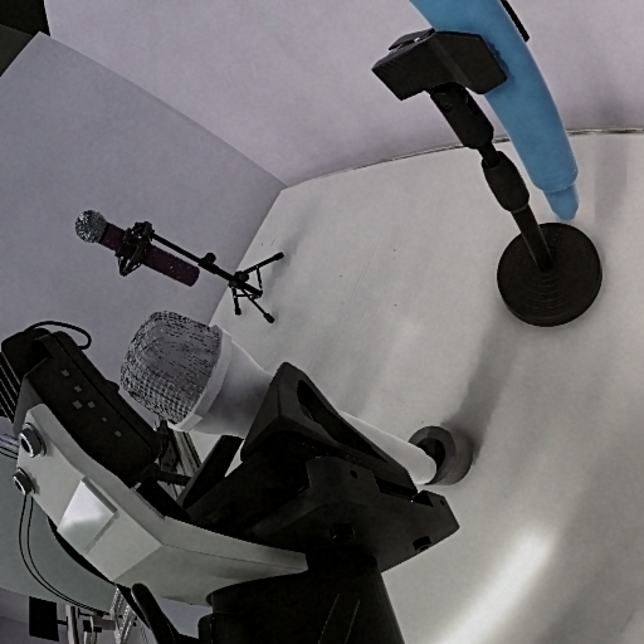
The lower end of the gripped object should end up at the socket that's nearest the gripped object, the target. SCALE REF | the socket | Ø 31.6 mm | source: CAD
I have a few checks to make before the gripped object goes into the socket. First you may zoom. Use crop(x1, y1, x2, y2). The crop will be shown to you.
crop(350, 400, 480, 530)
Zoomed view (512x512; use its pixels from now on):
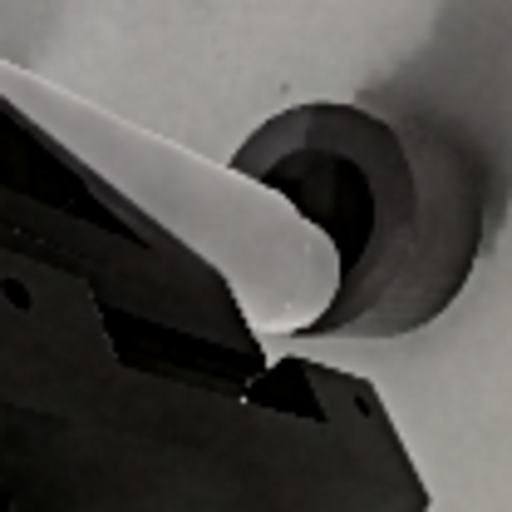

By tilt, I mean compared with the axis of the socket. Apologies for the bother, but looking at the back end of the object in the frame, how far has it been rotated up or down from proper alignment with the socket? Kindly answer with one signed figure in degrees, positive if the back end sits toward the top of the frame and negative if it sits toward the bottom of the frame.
+5°

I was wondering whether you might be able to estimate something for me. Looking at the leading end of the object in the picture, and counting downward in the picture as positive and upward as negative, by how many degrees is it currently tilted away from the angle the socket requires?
+5°

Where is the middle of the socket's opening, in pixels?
(309, 218)

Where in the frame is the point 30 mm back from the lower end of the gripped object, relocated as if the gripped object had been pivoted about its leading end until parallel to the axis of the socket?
(217, 267)

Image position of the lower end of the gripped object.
(291, 276)

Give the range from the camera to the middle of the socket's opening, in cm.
29.3 cm

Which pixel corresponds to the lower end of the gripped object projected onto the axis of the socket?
(300, 216)

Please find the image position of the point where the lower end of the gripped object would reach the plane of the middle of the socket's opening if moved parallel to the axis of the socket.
(301, 277)

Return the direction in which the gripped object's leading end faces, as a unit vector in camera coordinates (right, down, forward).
[0.69, 0.48, 0.54]
